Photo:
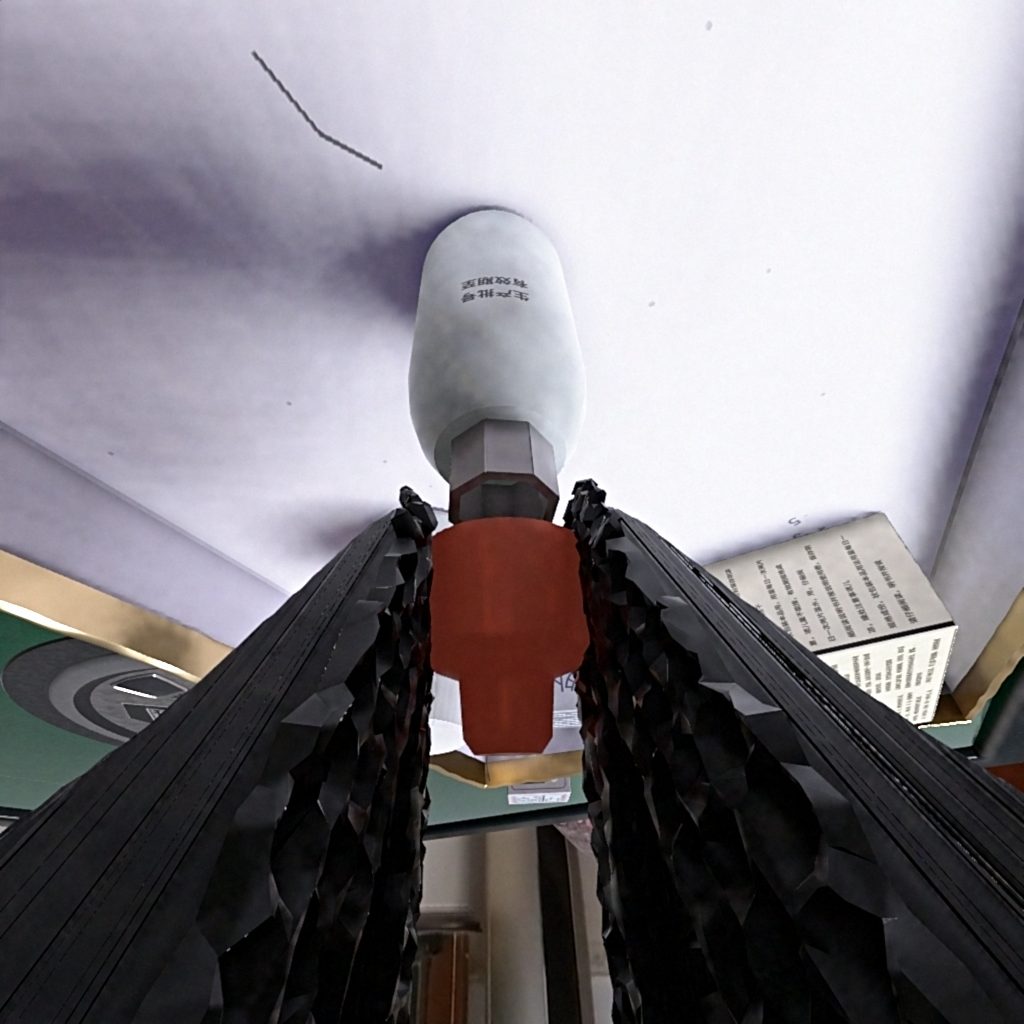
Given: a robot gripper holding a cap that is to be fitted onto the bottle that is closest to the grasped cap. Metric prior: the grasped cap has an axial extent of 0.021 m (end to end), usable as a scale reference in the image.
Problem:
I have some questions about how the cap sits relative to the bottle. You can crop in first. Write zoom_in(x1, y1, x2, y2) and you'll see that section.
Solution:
zoom_in(250, 430, 710, 890)
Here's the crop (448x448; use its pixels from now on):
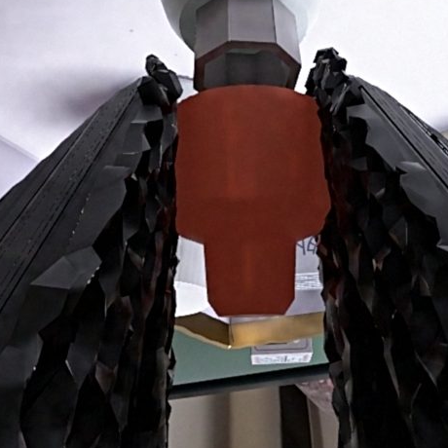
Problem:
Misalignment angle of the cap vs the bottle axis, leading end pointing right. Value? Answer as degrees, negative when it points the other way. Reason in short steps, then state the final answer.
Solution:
Leading end at (247, 120)
20 mm back along its center line: (251, 304)
If it were straight, that would be at (252, 297)
The difference has a component of 2.0 px left
At about 10.31 px/mm, that's 2.0 / 10.31 = 0.2 mm
Its tail end leans asin(0.2 / 20) = 1° that way, so its leading end points right
Answer: 1
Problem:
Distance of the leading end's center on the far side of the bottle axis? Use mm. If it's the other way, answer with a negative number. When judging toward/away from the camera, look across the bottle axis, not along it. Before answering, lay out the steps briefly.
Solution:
Leading end at (247, 120), bottle at (246, 77)
Gap along the axis ≈ 6.5 mm
Pushed straight on, it lands at (246, 79)
Its miss has a component of 1.2 px to the far side
Scale that way ≈ 4.98 px/mm
Offset = 1.2 / 4.98 = 0.2 mm
Answer: 0.2
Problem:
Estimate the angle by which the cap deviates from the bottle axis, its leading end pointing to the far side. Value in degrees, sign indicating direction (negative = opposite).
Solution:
-11
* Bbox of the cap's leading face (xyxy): [167, 84, 327, 148]
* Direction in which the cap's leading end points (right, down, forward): [-0.03, -0.88, 0.47]
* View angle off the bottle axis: 50°
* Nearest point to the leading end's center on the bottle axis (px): (247, 119)
